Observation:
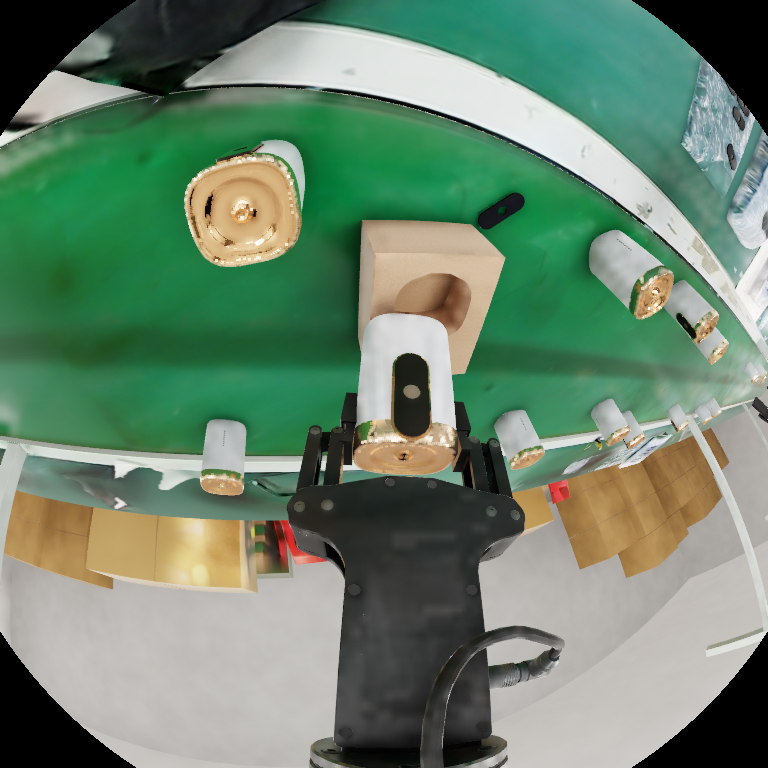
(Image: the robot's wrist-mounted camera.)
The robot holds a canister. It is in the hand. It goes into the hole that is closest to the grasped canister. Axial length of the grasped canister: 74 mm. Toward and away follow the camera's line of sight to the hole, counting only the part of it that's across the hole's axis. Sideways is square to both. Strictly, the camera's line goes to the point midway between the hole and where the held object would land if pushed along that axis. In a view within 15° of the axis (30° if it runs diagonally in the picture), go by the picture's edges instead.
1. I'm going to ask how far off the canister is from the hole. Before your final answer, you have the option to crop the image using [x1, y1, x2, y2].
[240, 160, 530, 450]
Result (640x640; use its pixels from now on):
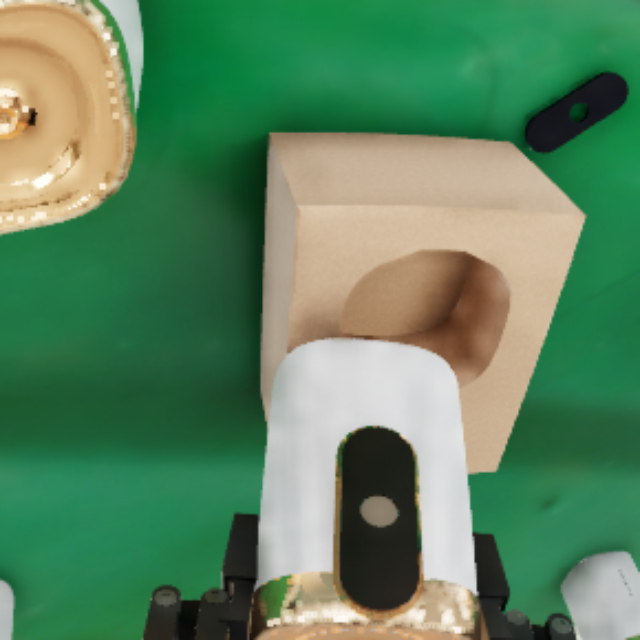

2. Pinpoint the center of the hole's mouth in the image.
(424, 332)

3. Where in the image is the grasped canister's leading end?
(362, 400)

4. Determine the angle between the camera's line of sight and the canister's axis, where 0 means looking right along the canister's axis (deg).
50°

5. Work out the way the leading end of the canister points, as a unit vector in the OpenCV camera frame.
[0.04, -0.84, 0.54]

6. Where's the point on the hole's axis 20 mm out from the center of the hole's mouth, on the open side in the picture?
(445, 375)

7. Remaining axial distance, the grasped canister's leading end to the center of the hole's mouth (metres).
0.0197 m

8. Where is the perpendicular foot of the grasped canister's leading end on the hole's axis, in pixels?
(445, 375)

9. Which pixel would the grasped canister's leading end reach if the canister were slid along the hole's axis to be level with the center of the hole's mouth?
(347, 355)

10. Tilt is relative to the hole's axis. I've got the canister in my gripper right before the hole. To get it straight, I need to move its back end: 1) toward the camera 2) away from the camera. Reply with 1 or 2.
1

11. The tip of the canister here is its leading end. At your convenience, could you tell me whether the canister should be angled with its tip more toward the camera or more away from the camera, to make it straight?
Away

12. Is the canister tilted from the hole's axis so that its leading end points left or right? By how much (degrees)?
Right, 14°

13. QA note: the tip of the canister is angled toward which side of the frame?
Right

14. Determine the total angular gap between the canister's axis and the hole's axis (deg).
15°
